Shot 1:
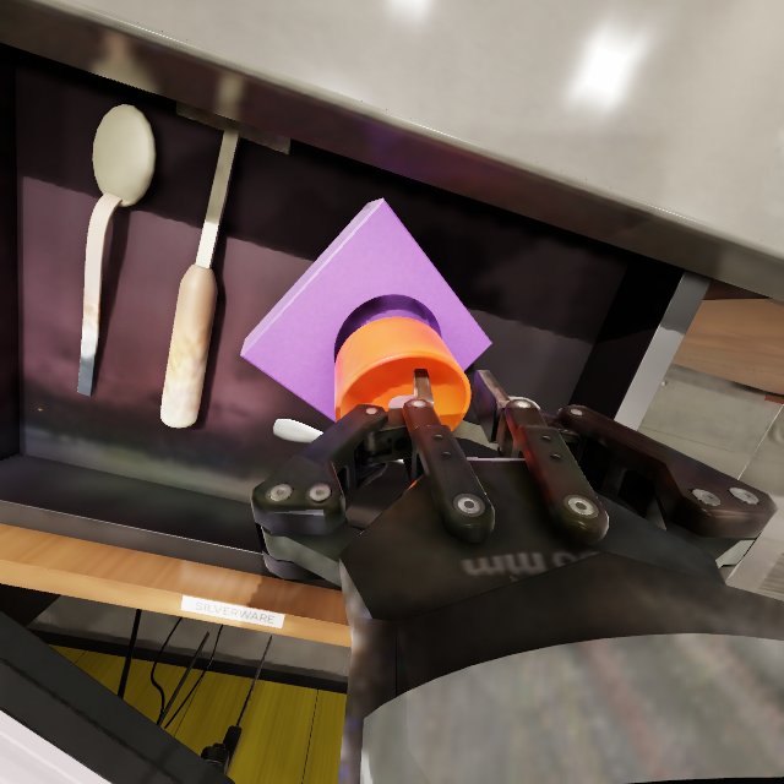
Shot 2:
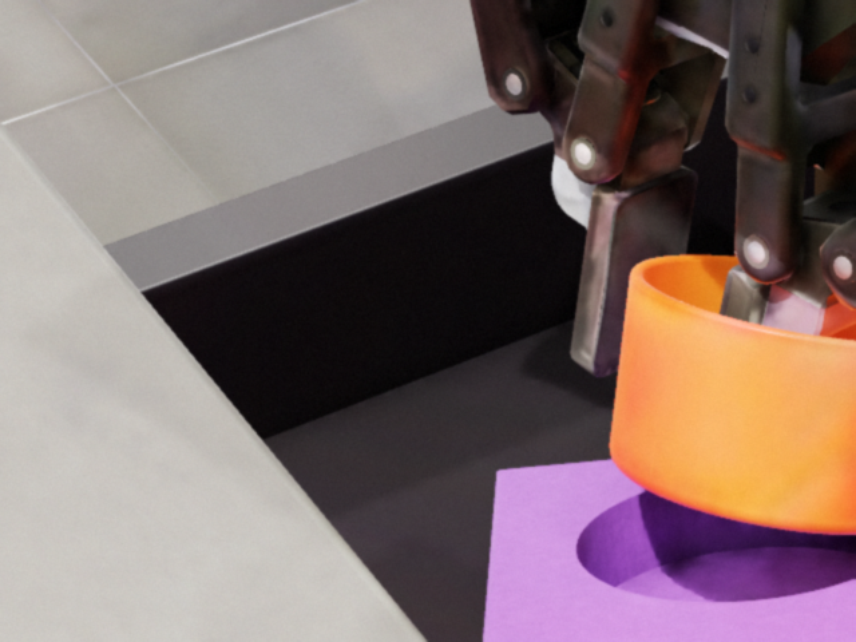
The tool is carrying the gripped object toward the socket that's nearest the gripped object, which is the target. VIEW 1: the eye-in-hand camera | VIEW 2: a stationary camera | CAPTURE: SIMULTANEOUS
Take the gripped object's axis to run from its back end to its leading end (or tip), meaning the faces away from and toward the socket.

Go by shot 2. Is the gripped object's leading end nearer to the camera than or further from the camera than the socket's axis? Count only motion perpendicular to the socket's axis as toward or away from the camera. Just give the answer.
further
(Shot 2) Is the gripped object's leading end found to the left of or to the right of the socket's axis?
right
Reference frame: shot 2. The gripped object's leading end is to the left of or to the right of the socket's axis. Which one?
right
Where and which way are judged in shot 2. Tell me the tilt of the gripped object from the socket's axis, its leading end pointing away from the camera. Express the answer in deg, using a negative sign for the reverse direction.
-6
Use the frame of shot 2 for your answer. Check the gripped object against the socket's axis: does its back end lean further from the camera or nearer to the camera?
further
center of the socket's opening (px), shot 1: (390, 352)
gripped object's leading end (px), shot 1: (391, 365)
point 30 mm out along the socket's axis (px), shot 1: (411, 373)
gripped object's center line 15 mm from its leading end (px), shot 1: (396, 383)
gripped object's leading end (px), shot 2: (768, 487)
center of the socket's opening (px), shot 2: (746, 533)
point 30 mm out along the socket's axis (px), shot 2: (731, 371)
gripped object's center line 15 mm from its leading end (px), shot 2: (783, 404)
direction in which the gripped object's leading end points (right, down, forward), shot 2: [-0.15, 0.96, 0.23]
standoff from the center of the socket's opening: 7.6 mm
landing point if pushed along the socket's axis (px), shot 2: (772, 527)
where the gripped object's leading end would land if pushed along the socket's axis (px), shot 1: (386, 360)
